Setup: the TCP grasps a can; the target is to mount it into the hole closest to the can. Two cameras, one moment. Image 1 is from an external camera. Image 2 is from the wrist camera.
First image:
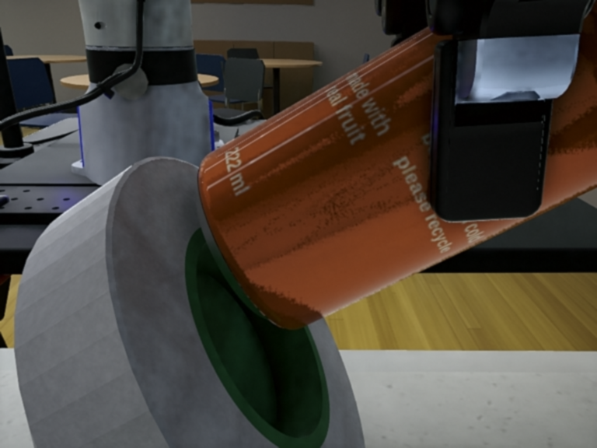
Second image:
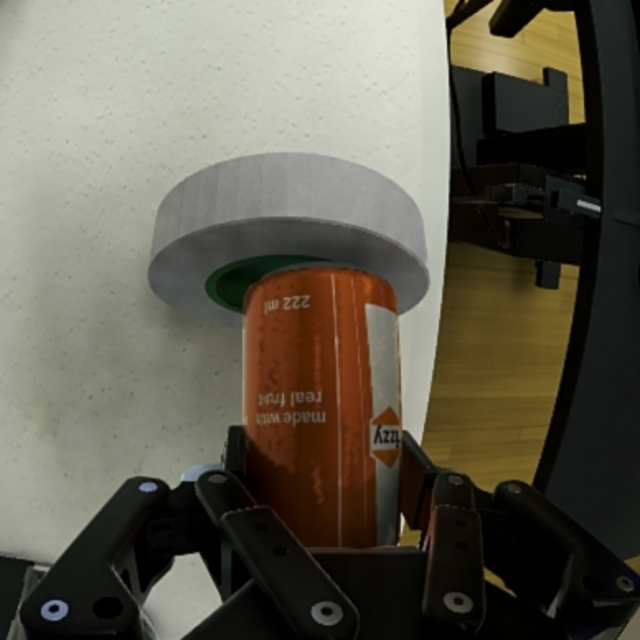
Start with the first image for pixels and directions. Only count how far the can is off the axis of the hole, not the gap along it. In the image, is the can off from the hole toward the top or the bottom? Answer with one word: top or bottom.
top
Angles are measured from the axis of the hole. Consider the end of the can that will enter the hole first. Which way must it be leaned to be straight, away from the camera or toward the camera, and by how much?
Away from the camera, 3°
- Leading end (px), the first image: [240, 248]
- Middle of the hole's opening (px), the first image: [265, 329]
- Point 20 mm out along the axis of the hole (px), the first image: [322, 298]
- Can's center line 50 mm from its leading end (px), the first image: [391, 169]
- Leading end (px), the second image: [319, 284]
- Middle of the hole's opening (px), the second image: [288, 292]
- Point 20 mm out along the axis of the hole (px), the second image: [287, 337]
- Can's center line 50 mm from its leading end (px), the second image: [322, 416]
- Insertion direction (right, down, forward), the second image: [0.04, -0.99, 0.16]
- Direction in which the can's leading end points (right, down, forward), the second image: [0.01, -1.00, 0.09]
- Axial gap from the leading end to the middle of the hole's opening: 5.0 mm
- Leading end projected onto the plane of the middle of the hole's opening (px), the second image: [319, 272]
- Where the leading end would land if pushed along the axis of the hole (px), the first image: [227, 256]
